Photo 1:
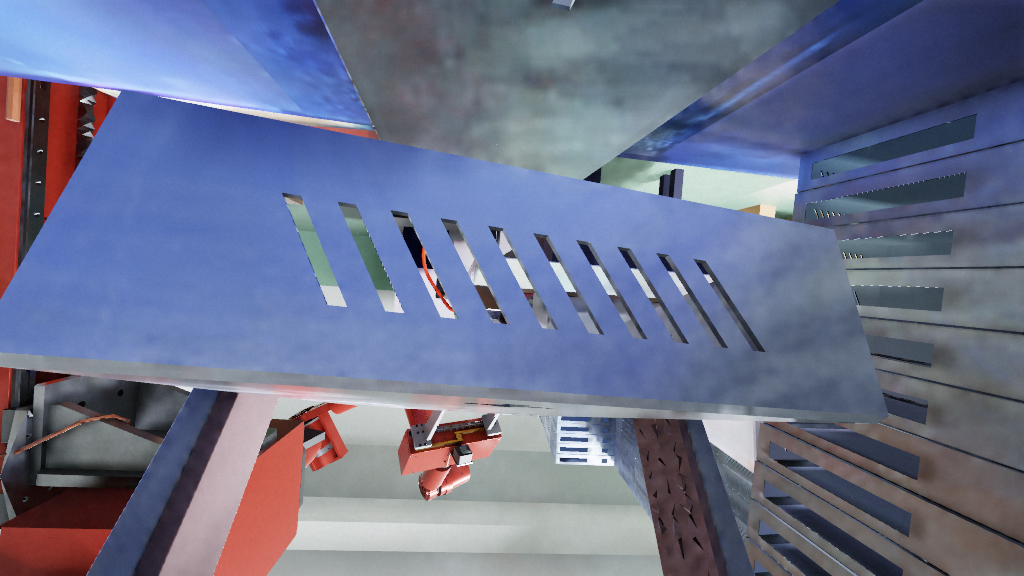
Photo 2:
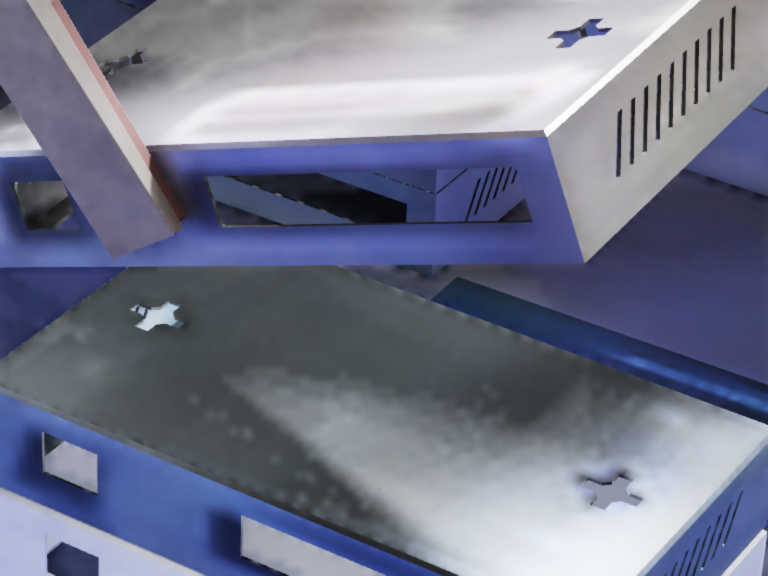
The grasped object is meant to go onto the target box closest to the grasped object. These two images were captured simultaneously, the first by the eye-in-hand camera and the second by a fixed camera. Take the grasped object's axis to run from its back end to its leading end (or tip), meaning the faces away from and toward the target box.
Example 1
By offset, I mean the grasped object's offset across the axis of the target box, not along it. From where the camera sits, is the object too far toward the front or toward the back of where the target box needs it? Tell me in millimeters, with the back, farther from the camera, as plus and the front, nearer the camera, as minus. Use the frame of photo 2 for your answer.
-6 mm
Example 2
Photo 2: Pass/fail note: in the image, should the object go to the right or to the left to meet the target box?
To the right
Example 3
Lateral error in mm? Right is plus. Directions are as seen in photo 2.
-3 mm
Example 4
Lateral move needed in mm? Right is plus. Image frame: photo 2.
3 mm
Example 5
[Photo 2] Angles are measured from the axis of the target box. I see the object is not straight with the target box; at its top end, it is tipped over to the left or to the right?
It is tipped to the left.
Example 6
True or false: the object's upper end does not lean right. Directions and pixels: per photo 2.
true
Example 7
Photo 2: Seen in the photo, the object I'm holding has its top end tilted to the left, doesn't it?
Yes
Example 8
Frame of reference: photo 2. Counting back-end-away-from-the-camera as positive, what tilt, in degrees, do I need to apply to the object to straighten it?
-8.6 degrees
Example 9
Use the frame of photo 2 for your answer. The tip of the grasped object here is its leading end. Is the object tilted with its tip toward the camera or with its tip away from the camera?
It's tilted 8.6° with its tip toward the camera.
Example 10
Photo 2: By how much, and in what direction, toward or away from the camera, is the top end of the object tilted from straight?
8.6° away from the camera
